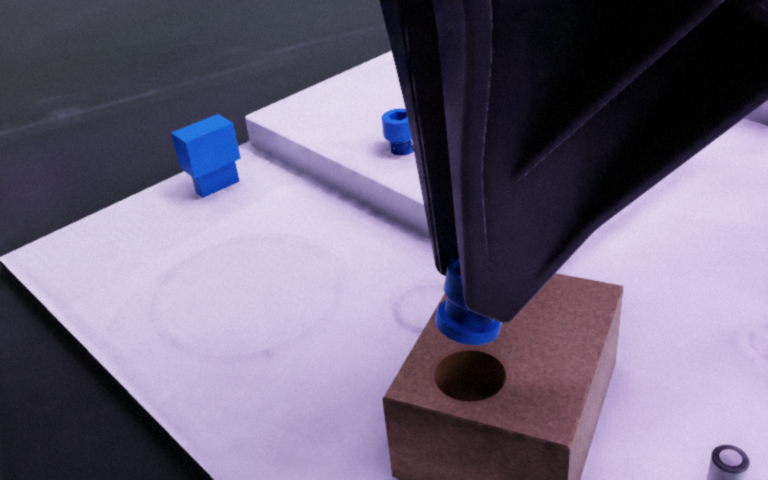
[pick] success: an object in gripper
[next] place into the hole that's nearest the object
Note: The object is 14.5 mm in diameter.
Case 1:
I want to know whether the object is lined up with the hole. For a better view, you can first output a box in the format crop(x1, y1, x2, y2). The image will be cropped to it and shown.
crop(360, 300, 530, 470)
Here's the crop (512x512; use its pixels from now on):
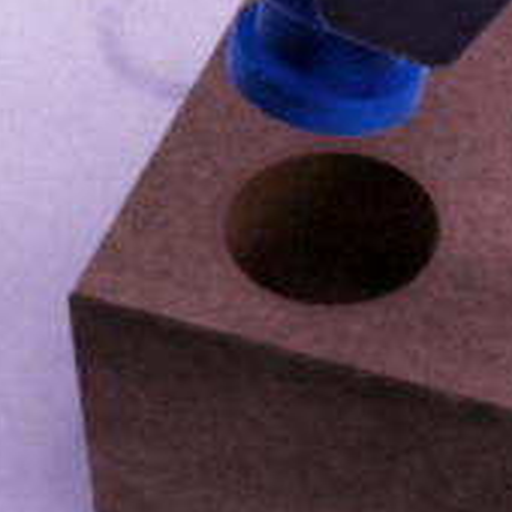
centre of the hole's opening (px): [331, 226]
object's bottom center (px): [322, 79]
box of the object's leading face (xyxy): [224, 23, 419, 140]
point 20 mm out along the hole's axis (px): [323, 28]
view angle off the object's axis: 56 degrees
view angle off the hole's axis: 45 degrees
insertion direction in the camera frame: [0.09, 0.82, 0.57]
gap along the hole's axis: 15.5 mm
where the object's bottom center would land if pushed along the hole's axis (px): [328, 230]
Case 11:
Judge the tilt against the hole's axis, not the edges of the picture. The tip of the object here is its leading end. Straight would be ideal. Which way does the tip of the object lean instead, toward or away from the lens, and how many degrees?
Toward the lens, 6°
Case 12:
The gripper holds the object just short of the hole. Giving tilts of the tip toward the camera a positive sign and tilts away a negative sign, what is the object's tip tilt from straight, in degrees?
+6°
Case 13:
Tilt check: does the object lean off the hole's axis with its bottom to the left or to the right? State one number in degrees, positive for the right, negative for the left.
-12
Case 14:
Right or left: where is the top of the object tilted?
right
